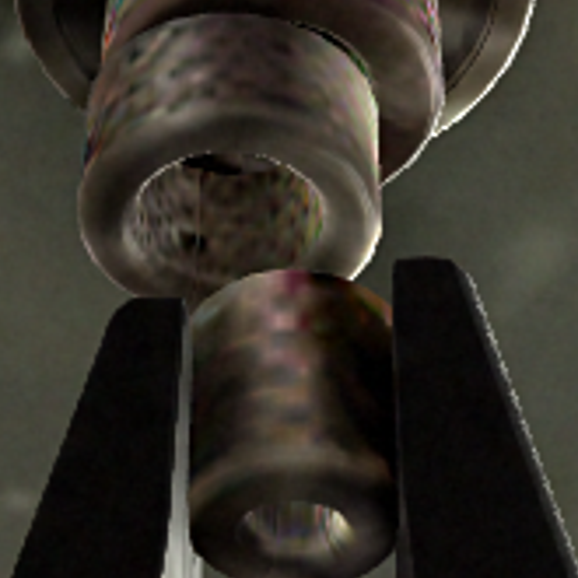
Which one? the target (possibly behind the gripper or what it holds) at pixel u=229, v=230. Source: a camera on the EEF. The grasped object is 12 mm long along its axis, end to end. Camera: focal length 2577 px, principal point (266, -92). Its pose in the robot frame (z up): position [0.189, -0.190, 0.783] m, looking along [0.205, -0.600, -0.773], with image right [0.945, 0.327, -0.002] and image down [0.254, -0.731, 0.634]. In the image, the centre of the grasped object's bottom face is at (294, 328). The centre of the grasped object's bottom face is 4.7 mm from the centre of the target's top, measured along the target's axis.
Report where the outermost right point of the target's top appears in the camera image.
(383, 231)
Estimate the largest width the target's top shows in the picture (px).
305
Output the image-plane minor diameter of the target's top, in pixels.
211
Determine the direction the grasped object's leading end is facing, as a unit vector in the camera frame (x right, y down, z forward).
[0.00, -0.69, 0.72]
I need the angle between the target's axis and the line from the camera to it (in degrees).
46
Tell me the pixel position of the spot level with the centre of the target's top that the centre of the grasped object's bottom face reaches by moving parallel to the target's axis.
(293, 261)
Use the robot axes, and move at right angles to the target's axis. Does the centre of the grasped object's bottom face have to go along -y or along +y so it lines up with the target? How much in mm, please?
1 mm +y
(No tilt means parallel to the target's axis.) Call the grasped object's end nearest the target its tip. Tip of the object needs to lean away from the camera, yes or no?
Yes
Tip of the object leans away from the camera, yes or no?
No
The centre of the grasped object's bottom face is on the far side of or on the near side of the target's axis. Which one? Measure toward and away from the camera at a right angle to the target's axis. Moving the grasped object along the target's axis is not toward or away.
Far side
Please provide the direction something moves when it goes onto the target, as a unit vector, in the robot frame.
[0.00, 0.00, -1.00]
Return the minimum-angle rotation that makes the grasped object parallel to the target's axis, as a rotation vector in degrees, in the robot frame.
[-4, -2, 0]
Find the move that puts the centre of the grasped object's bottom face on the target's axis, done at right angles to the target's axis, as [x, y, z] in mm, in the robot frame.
[-3.9, 1.1, 0.0]
